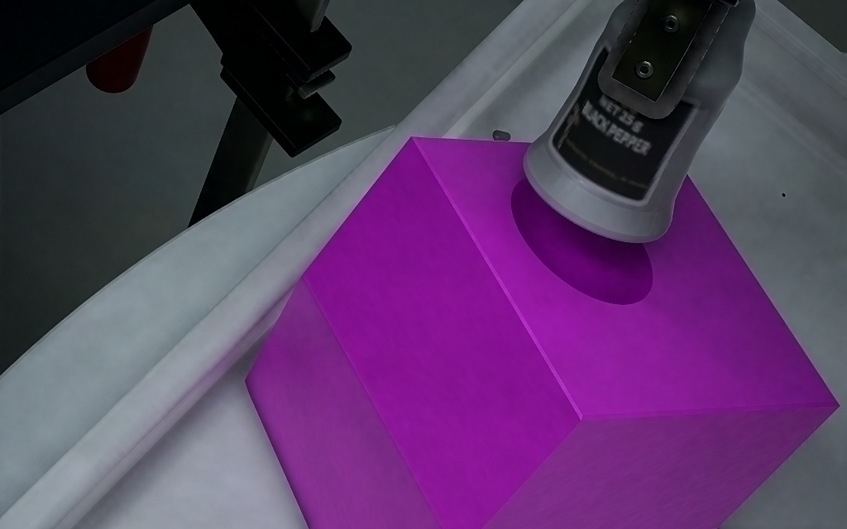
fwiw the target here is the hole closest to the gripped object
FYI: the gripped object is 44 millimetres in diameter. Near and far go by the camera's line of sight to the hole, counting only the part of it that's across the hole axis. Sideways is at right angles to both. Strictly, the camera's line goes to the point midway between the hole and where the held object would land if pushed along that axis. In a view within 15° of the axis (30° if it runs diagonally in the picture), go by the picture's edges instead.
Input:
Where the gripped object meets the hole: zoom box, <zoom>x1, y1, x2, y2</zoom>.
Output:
<zoom>400, 80, 750, 430</zoom>
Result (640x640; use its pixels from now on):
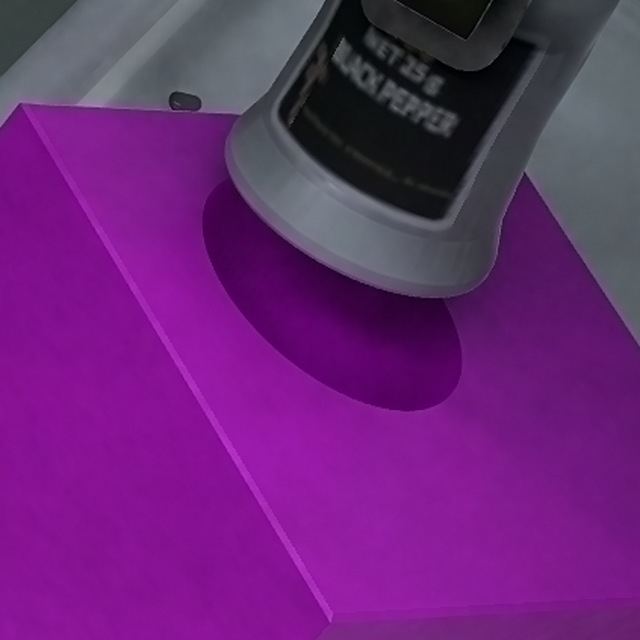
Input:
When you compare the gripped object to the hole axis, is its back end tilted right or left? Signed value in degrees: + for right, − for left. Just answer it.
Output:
-11
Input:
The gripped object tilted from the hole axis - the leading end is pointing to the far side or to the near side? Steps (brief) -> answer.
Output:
If it were straight, the gripped object would be seen about 60° from end-on
It's seen about 63° from end-on
Its back end leans 63 - 60 = 3° to the far side, so its leading end points to the near side
Answer: Near side
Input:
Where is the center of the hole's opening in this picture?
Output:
x=333, y=290
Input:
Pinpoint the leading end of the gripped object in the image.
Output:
x=355, y=209
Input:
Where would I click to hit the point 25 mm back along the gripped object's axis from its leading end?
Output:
x=429, y=75
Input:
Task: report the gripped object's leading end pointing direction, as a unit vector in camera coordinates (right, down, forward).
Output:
[-0.40, 0.77, 0.49]
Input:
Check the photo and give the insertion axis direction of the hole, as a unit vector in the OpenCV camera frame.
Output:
[-0.53, 0.65, 0.55]
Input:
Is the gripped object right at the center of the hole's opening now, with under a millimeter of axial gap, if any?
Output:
No
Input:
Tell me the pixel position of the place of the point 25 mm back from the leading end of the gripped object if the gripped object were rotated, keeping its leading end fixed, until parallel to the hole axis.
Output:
x=452, y=96
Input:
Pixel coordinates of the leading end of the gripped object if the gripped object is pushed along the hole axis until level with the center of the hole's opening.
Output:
x=308, y=264
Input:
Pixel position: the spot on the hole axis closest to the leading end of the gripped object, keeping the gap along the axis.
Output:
x=381, y=234
